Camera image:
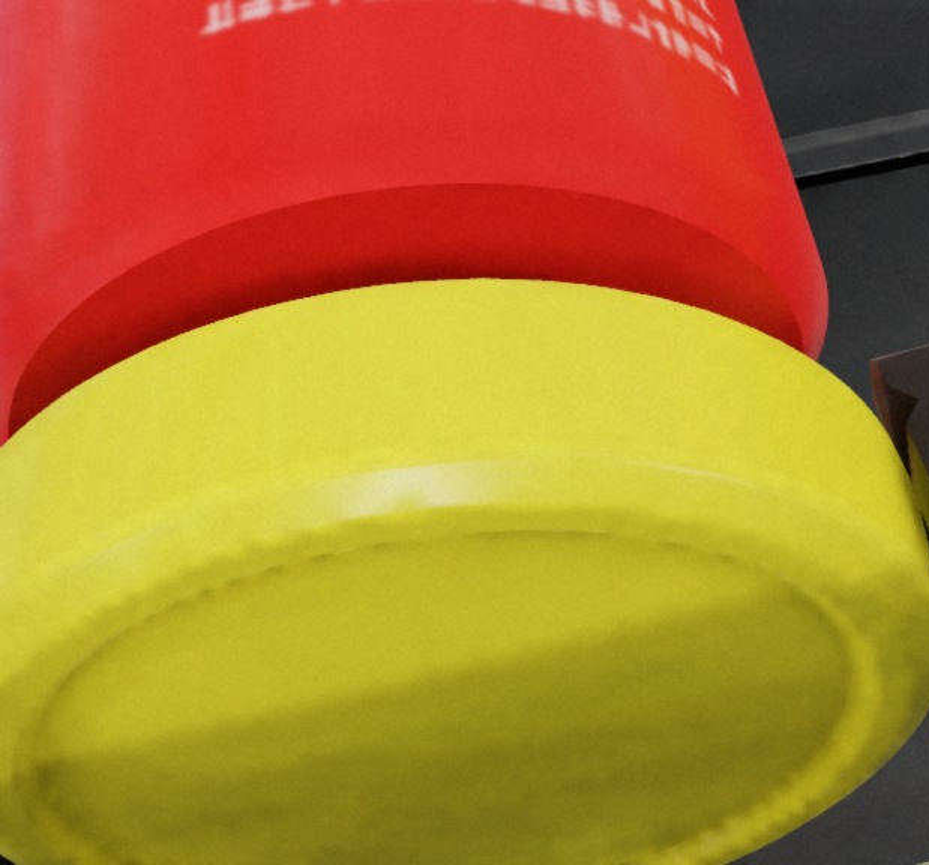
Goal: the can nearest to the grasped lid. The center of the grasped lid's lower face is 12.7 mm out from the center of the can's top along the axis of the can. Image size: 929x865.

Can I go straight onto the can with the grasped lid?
Not yet. Swing the grasped lid's back end 2° right and 9° to the far side, pivoting on its leading end. Shift the grasped lid 4 mm to the near side. Then guide it straight on.
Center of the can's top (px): x=426, y=445
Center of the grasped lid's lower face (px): x=450, y=613
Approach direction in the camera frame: [-0.17, -0.85, 0.50]
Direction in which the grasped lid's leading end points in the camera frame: [-0.14, -0.77, 0.62]
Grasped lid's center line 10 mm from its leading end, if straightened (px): x=466, y=738
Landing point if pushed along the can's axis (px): x=432, y=471
